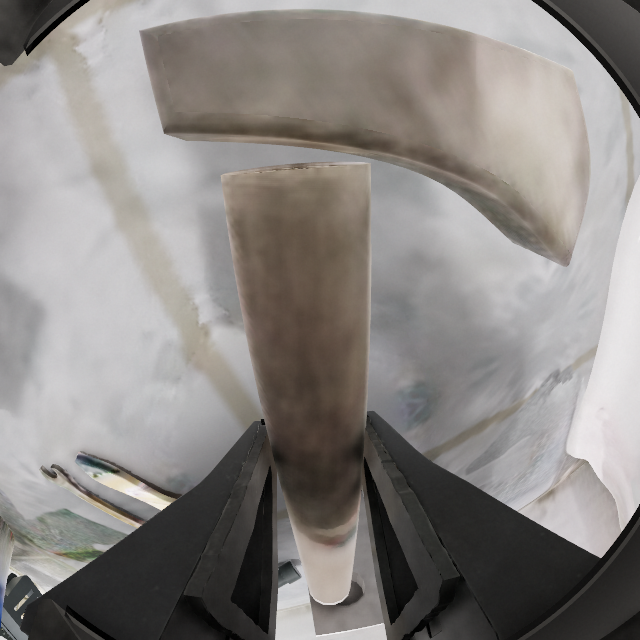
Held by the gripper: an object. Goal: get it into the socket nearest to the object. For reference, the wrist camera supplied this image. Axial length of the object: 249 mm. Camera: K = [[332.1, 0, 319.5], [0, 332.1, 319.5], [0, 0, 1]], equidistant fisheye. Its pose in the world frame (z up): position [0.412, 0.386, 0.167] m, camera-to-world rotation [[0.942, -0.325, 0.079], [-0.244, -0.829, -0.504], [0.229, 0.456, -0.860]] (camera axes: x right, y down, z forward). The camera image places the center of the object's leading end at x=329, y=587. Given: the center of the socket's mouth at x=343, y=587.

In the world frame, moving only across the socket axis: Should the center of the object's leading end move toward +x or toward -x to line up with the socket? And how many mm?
+x, 8.7 mm

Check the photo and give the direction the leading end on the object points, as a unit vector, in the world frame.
[-0.18, -0.98, 0.00]

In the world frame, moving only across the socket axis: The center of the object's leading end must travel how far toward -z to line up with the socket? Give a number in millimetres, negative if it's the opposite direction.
-0.9

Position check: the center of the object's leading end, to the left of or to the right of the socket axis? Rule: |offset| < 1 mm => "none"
Left

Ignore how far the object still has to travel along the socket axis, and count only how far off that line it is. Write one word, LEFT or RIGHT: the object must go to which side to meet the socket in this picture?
RIGHT

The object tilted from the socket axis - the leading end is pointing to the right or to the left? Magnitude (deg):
0°

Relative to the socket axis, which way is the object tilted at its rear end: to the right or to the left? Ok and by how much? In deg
0°

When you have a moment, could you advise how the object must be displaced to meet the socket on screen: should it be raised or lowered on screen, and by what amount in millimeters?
Raised, 1.2 mm

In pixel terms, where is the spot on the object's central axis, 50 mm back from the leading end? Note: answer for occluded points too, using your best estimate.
x=325, y=564

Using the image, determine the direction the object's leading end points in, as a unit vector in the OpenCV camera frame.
[0.07, 0.87, 0.48]

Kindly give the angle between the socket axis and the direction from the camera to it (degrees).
15°

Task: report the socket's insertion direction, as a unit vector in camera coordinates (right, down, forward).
[0.06, 0.87, 0.48]

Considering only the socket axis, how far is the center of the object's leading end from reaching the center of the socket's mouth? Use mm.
Unclear from nearly end-on: about 3 to 28 mm. A side view would help.

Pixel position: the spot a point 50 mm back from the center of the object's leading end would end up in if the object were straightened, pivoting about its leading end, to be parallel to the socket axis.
x=325, y=563

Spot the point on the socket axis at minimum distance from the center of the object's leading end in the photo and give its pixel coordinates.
x=343, y=585

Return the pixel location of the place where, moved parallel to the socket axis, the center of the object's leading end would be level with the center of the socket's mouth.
x=330, y=589
